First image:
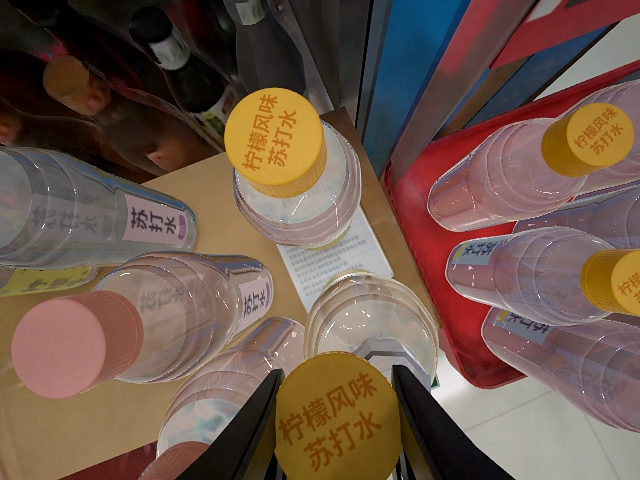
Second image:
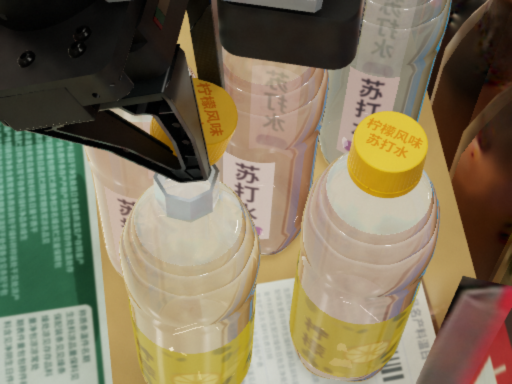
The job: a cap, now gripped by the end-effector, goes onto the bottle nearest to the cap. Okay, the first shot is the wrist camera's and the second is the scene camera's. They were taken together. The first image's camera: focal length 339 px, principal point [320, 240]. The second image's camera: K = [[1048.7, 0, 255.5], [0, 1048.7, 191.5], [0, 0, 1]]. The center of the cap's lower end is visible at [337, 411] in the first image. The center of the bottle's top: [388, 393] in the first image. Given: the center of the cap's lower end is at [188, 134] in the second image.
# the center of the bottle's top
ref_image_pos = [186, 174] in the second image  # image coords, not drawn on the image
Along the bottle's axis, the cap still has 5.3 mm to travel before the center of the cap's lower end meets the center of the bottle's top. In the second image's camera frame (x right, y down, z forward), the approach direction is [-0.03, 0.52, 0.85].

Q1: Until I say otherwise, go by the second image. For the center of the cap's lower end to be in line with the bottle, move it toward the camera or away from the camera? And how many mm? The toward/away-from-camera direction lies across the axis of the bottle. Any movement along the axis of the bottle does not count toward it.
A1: toward, 15 mm

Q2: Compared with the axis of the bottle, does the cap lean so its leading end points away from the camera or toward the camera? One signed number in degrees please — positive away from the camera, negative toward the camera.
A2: 5

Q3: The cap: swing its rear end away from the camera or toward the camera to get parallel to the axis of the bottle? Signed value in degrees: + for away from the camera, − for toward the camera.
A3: 5

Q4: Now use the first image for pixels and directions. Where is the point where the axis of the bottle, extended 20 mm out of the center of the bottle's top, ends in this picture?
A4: [401, 428]

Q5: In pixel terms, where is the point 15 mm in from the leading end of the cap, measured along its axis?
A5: [336, 420]

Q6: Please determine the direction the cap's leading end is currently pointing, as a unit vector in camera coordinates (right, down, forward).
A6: [0.06, 0.33, 0.94]

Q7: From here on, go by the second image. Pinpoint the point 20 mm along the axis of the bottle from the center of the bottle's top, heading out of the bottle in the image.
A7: [184, 145]

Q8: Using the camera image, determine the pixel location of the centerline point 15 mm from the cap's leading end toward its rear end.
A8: [198, 115]

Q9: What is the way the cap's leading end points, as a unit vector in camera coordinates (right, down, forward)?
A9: [-0.30, 0.45, 0.84]

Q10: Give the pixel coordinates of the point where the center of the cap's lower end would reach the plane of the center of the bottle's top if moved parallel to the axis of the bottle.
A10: [188, 142]

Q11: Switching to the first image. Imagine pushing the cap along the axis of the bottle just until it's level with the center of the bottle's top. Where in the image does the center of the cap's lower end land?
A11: [337, 402]

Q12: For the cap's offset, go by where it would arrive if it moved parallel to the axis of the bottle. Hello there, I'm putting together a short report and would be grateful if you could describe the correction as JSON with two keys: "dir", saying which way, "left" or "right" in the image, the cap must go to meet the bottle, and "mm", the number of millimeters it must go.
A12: {"dir": "right", "mm": 15}

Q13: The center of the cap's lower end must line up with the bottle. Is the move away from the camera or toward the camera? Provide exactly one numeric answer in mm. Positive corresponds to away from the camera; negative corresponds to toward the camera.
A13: 0
